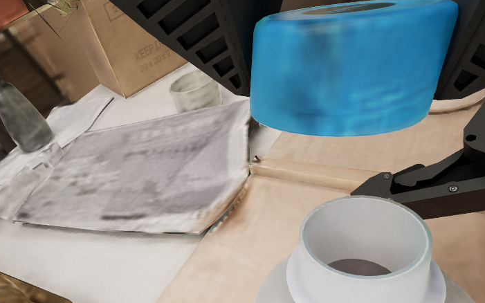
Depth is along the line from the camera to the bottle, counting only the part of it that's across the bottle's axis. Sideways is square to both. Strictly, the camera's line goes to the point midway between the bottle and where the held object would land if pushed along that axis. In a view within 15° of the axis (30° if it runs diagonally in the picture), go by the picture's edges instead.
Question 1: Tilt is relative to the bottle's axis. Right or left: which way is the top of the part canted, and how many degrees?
Right, 9.0 degrees
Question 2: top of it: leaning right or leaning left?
right
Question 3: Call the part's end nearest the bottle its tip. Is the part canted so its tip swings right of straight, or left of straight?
Left
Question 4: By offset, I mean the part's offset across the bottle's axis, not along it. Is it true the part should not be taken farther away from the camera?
Yes
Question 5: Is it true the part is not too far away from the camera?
No
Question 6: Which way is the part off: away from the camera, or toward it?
away
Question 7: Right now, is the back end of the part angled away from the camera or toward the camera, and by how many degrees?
Away from the camera, 13.5 degrees
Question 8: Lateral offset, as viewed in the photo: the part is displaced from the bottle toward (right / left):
Left
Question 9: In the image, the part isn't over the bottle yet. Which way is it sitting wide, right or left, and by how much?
Left, 5.5 mm
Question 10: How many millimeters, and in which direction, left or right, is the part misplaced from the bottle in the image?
5.5 mm, left
